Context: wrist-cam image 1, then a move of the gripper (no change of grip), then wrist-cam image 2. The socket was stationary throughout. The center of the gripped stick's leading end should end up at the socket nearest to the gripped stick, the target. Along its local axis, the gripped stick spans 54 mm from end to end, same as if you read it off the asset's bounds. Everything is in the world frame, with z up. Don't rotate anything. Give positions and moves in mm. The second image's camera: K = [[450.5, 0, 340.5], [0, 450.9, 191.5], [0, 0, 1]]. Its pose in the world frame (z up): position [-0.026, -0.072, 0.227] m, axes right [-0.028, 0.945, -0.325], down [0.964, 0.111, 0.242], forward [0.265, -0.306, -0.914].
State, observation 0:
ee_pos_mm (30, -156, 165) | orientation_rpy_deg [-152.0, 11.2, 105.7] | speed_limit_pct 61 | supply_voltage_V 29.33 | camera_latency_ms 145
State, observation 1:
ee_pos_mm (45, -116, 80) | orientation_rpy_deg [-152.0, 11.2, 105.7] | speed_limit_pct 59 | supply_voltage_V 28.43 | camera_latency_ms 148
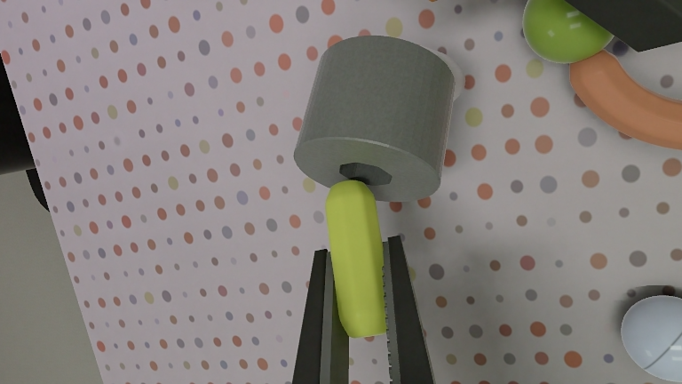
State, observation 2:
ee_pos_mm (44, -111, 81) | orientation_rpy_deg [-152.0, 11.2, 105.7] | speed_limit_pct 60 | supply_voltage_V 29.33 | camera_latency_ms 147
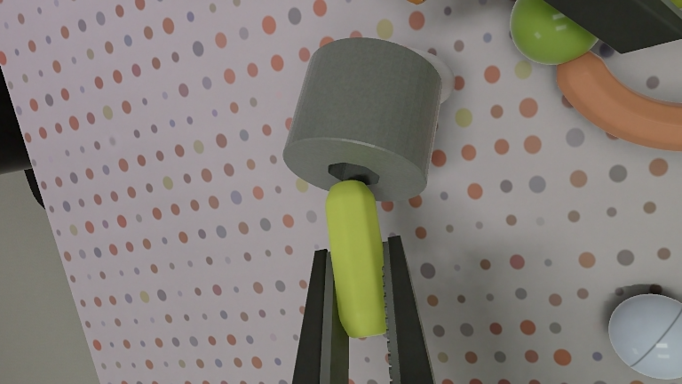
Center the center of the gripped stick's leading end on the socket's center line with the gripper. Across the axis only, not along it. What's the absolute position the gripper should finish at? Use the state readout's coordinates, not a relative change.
(42, -108, 84)

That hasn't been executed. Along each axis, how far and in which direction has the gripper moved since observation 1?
(-1, 5, 1)

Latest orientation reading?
[-152.0, 11.2, 105.7]

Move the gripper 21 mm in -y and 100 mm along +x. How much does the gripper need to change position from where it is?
(100, -21, 0)
